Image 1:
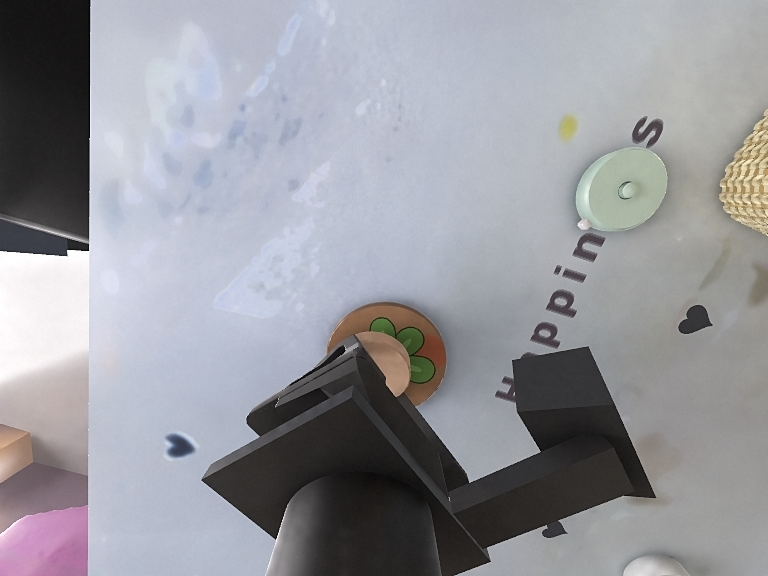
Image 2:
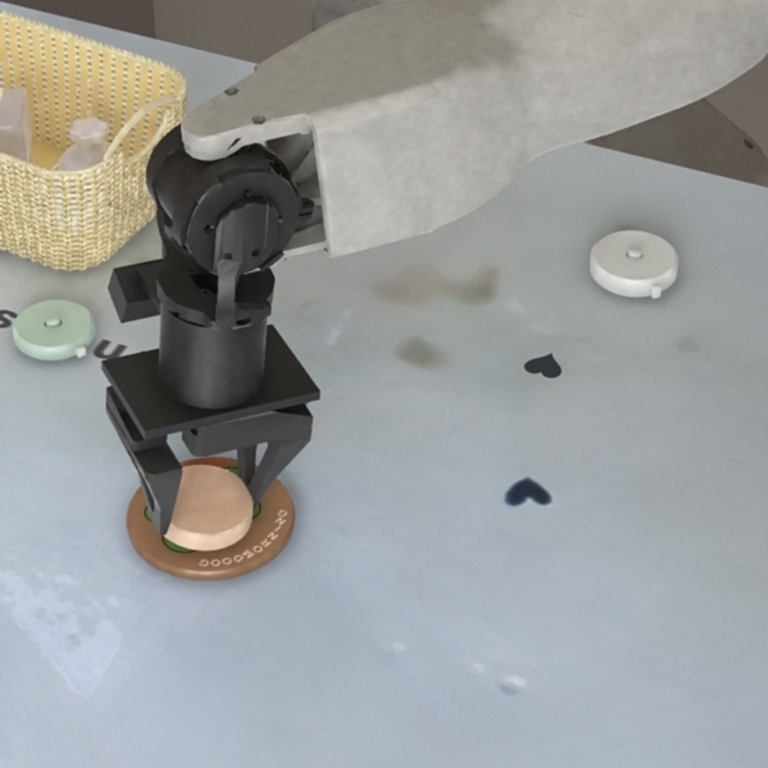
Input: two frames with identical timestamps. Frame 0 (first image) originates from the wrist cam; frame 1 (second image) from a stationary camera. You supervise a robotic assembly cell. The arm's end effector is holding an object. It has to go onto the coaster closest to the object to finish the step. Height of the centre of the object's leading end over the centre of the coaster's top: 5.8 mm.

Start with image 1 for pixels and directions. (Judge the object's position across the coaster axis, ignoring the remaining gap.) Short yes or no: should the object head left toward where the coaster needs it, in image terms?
No

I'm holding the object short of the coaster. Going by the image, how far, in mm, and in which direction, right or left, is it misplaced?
9.7 mm, left

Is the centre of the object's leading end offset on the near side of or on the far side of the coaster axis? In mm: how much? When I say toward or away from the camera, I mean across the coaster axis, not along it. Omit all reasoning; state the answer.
Near side, 1.9 mm

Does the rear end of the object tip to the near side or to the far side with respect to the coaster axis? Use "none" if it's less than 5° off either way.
Far side

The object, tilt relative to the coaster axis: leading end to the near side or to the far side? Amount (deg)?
Near side, 7°
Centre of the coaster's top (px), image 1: x=385, y=362
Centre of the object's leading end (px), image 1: x=373, y=362
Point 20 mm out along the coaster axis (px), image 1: x=384, y=376
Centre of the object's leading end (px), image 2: x=202, y=515
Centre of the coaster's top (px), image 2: x=210, y=512
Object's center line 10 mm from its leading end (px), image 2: x=203, y=503
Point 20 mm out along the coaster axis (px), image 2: x=209, y=487
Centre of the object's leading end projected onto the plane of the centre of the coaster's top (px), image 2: x=202, y=523
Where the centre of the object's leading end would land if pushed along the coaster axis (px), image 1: x=373, y=358

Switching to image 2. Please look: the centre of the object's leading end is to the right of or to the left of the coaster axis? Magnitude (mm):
Left, 5.0 mm
